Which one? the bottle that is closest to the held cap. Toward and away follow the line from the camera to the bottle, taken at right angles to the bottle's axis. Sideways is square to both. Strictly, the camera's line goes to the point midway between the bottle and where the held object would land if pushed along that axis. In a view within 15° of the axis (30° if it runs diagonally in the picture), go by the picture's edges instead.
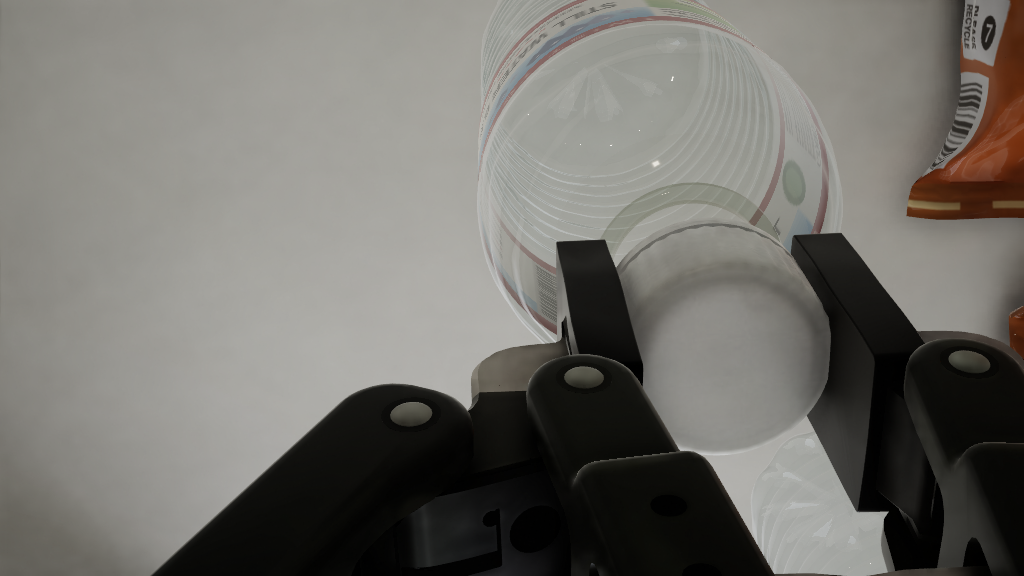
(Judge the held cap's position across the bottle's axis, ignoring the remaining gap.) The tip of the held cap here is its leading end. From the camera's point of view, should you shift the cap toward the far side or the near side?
The far side

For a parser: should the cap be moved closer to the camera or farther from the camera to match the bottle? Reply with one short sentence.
It should be moved farther from the camera.

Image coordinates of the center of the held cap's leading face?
(704, 315)

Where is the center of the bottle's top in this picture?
(689, 279)

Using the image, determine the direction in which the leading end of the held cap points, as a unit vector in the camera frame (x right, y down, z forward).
[-0.03, -0.38, 0.92]

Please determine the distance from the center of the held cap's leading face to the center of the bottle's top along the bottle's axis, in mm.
18.1

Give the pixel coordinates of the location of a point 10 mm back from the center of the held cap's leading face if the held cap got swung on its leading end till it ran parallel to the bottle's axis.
(717, 345)

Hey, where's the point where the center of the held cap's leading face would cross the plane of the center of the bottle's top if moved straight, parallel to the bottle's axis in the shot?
(683, 268)
